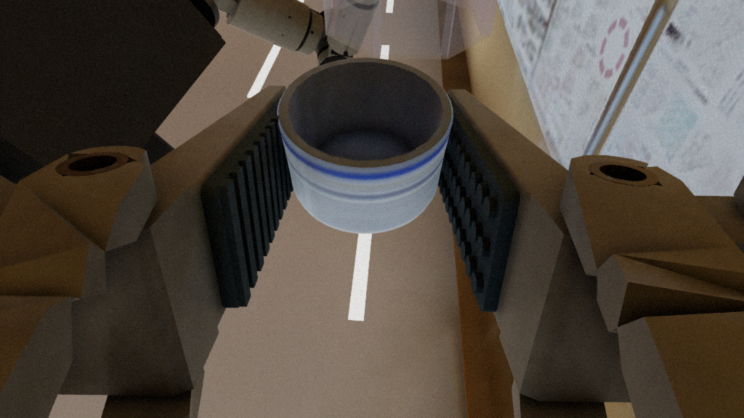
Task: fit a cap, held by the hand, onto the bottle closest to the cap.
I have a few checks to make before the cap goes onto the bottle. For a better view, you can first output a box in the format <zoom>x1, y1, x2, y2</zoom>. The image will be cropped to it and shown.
<zoom>150, 0, 540, 390</zoom>
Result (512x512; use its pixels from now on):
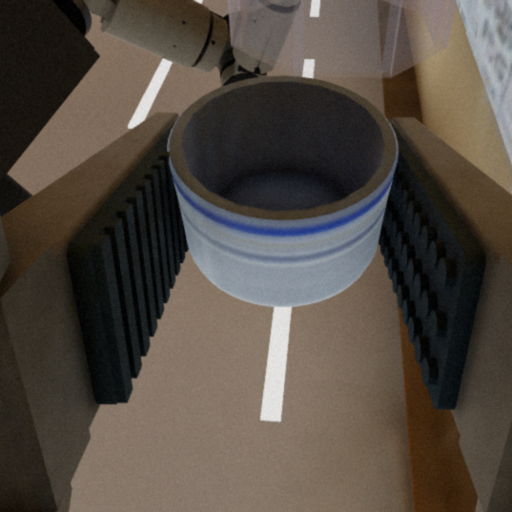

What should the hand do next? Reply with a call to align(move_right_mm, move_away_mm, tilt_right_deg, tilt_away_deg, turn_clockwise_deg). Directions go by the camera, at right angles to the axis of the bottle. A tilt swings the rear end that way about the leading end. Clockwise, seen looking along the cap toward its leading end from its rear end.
align(7.1, 2.2, 1, -5, 0)

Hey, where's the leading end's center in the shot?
[283, 138]

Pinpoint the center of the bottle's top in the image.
[338, 28]

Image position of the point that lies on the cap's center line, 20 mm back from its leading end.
[283, 231]

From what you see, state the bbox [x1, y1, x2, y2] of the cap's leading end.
[167, 74, 398, 222]

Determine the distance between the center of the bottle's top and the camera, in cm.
7.7 cm

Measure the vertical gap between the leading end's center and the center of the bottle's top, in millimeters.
15 mm

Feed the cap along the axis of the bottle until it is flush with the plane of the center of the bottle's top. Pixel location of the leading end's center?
[282, 34]

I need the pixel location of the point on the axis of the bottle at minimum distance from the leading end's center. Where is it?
[331, 131]

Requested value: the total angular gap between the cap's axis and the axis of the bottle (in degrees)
5°
